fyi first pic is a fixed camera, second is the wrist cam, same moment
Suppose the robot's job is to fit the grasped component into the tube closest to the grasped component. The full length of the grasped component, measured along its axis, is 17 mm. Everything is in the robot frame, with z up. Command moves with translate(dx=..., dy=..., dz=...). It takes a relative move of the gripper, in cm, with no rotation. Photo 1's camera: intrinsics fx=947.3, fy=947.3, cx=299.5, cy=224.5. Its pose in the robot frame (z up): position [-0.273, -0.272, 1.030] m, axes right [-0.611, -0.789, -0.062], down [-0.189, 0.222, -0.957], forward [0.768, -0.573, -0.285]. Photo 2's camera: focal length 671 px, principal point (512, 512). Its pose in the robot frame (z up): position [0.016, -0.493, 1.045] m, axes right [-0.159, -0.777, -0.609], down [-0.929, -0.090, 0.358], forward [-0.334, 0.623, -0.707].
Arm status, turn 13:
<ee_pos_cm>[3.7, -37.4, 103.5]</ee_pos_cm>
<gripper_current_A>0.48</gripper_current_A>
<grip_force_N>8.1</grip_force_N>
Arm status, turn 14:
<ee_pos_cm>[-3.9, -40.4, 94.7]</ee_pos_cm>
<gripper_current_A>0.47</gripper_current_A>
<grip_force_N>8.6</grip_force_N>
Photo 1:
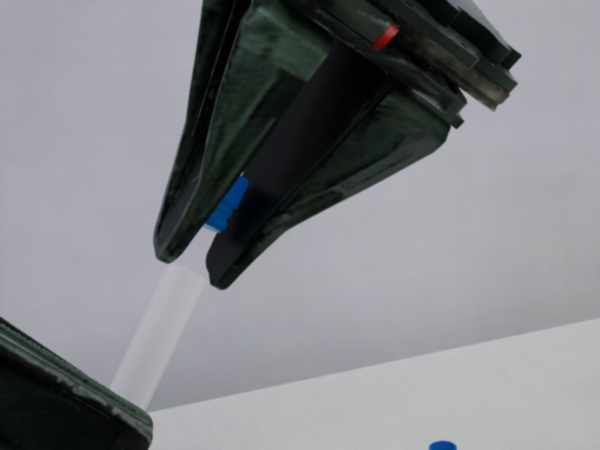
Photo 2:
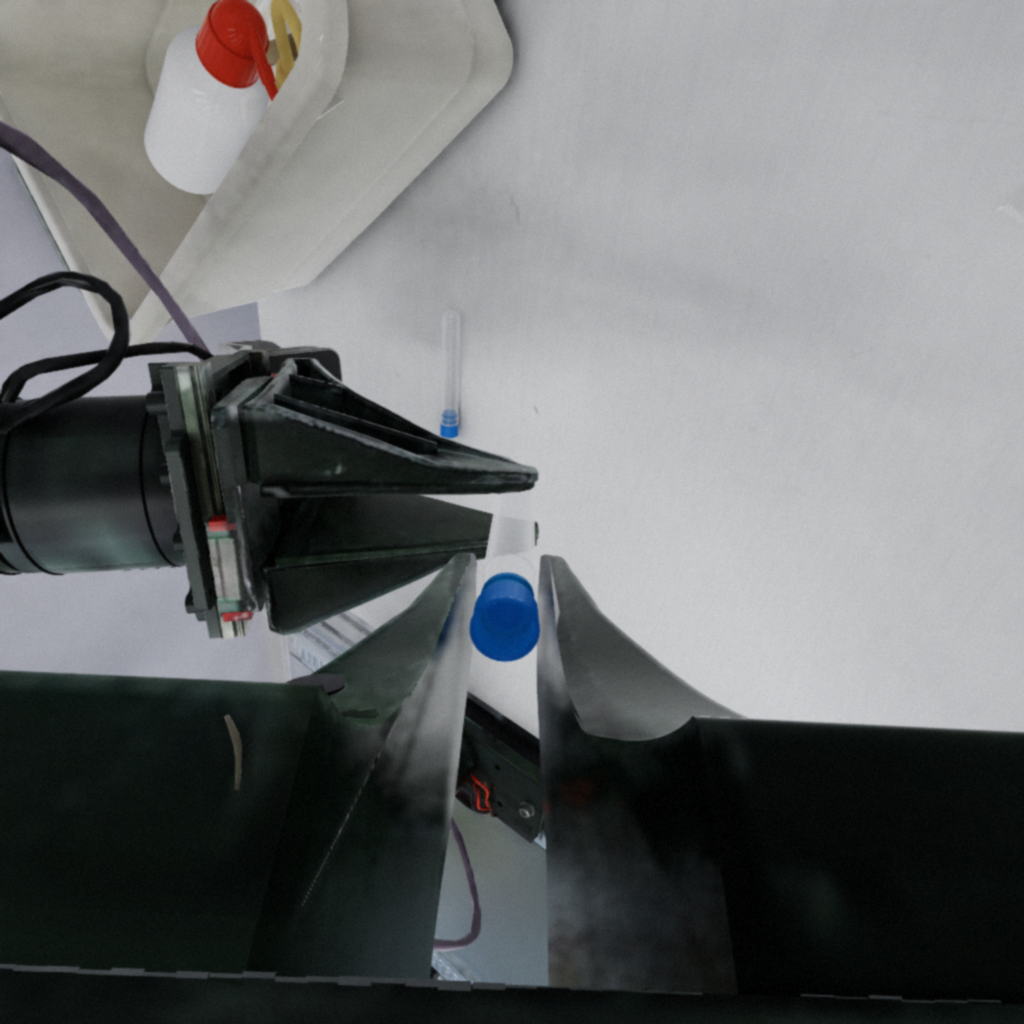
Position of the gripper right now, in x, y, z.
[-3.9, -40.4, 94.7]
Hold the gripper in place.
translate(dx=0.0, dy=0.0, dz=0.0)
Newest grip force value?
8.6 N
